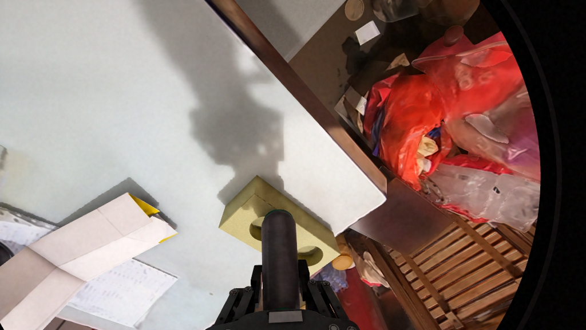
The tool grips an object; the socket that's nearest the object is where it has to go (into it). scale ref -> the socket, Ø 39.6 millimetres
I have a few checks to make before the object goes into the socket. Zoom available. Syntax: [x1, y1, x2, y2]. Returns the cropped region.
[190, 160, 360, 330]
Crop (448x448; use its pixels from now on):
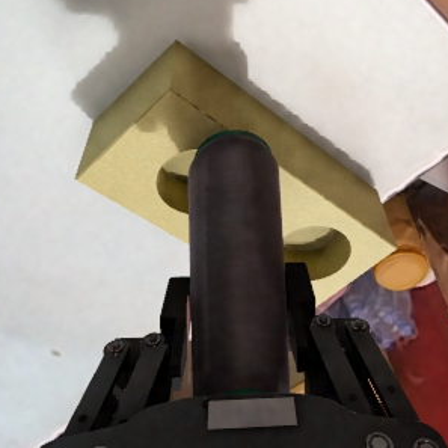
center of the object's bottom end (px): (233, 161)
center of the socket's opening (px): (200, 183)
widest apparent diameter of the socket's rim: 89 px
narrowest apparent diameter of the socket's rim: 66 px
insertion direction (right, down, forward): [-0.09, -0.45, 0.89]
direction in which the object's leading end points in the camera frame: [-0.09, -0.43, 0.90]
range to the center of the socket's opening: 25.9 cm
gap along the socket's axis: 1.4 mm
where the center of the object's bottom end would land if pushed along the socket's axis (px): (233, 159)
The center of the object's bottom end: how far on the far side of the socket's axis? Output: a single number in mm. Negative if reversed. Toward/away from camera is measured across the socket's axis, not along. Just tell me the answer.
-13.5
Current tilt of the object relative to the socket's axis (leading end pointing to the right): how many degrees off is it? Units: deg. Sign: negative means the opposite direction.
0
